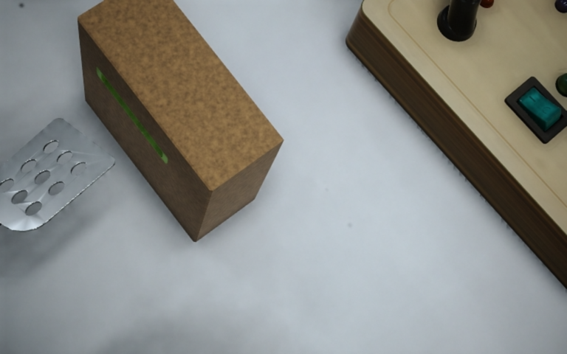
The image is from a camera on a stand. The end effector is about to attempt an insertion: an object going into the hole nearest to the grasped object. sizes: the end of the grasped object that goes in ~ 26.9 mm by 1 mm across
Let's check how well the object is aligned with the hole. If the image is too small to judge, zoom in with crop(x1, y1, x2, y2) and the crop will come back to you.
crop(0, 0, 270, 270)
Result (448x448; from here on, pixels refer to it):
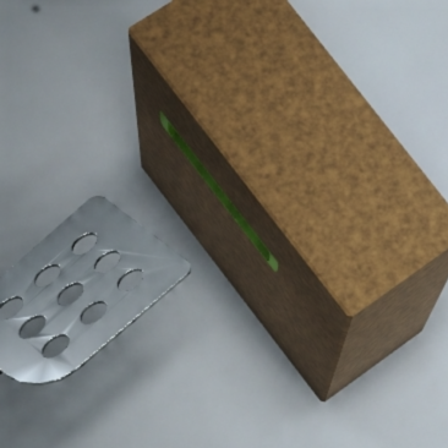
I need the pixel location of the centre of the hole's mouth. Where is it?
(218, 191)
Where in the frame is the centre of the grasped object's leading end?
(146, 229)
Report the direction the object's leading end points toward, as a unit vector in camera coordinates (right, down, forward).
[0.66, -0.64, 0.39]
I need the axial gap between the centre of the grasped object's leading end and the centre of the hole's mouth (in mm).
15.0
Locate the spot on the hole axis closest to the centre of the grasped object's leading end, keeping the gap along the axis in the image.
(151, 236)
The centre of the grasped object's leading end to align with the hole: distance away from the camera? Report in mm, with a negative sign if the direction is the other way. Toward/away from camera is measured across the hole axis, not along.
-0.4
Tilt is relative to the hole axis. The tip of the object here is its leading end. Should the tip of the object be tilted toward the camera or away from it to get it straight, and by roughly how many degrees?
Toward the camera, 7°
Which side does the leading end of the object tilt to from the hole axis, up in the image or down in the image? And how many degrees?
6 degrees up
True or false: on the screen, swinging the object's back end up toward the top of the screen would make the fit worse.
False
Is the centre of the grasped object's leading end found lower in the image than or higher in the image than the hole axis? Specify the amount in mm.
1.5 mm higher
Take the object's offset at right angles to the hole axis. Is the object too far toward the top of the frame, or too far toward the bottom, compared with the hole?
Too far toward the top
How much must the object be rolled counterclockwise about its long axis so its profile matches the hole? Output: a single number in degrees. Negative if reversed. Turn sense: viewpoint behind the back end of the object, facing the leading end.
-21
